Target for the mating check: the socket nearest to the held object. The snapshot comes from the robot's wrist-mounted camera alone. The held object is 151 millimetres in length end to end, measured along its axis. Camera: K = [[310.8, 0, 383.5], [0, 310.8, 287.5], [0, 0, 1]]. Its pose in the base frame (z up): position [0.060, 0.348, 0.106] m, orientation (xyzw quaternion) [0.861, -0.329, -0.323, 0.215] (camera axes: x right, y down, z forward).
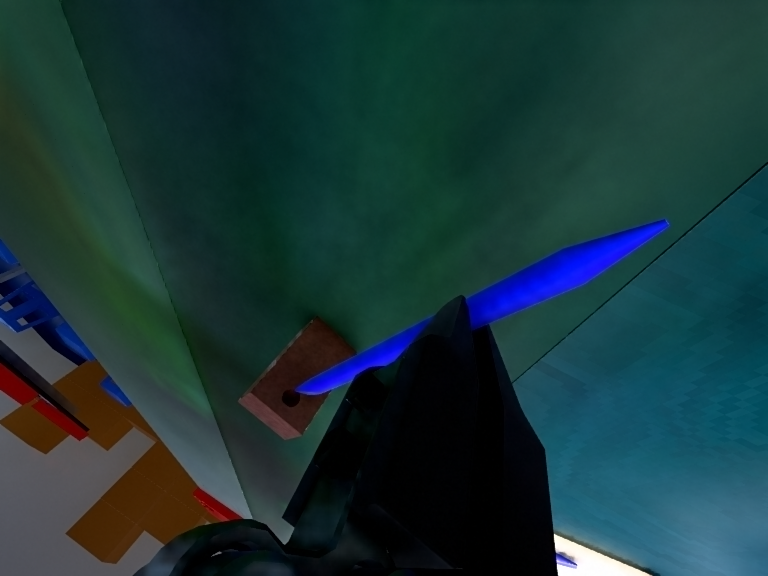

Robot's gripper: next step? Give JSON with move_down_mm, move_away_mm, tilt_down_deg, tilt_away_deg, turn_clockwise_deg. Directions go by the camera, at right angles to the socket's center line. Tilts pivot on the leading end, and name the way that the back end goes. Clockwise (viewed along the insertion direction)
{"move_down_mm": -0.1, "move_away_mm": -2.4, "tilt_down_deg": -1, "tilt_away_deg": -1, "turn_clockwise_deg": 0}
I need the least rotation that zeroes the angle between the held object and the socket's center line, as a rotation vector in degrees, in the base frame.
[0, -1, 1]
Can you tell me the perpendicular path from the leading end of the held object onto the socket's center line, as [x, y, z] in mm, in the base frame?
[0.0, 1.1, 2.1]
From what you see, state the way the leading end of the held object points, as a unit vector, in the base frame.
[-1.00, 0.02, 0.01]
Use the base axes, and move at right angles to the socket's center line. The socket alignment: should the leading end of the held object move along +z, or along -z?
+z
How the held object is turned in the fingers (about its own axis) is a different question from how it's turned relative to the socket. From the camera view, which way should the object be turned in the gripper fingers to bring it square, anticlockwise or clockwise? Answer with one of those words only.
clockwise
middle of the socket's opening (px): [291, 397]
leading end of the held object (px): [301, 392]
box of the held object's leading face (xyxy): [293, 389, 309, 395]
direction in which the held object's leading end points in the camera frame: [-0.59, 0.42, 0.69]
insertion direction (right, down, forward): [-0.57, 0.43, 0.70]
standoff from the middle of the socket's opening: 8.7 mm
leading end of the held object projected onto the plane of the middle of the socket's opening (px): [295, 395]
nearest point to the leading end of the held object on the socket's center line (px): [297, 394]
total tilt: 1 degree
